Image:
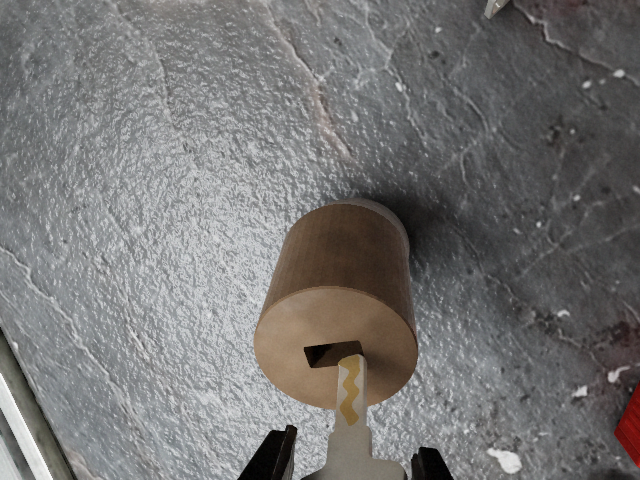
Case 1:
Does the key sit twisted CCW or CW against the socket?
It sits twisted 10° CCW.
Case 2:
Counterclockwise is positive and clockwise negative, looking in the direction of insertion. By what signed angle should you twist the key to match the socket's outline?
-10°
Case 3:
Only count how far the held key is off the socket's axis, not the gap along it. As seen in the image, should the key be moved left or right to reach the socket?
Left
